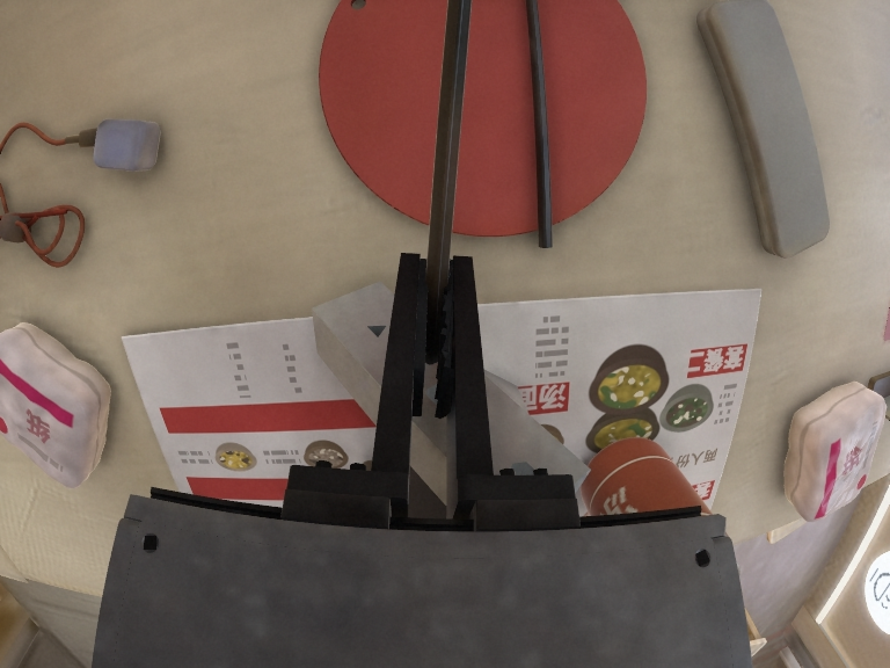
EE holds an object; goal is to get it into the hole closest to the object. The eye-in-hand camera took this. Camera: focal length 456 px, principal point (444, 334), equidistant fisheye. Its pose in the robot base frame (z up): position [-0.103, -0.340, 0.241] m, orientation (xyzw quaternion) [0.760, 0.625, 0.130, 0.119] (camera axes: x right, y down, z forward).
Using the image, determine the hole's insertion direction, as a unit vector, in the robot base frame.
[0.89, -0.24, -0.38]

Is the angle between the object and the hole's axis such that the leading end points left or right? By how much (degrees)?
2° right

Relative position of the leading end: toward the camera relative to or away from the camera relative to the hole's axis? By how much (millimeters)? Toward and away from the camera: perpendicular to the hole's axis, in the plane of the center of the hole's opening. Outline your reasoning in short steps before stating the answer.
Leading end at (430, 358), hole at (441, 393)
Gap along the axis ≈ 14.8 mm
Pushed straight in, it lands at (428, 386)
Its miss has a component of 6.2 px away from the camera
Scale that way ≈ 2.02 px/mm
Offset = 6.2 / 2.02 = 3.1 mm
Final answer: 3.1 mm away

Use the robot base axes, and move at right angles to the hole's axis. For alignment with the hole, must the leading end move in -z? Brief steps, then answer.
Move right ≈ 5.3 mm, along [0.29, 0.95, 0.08]
Move away from the camera ≈ -3.1 mm, along [-0.34, 0.18, -0.92]
z: 5.3 × 0.08 + -3.1 × -0.92 = 3.3 mm
Final answer: No

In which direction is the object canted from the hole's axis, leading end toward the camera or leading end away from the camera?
Toward

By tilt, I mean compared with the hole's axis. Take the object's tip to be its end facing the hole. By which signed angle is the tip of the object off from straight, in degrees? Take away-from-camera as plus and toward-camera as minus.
-7°
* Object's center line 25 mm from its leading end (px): (435, 296)
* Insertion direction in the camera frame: [-0.09, 0.74, 0.67]
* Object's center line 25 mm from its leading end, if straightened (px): (436, 302)
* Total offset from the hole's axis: 6.1 mm
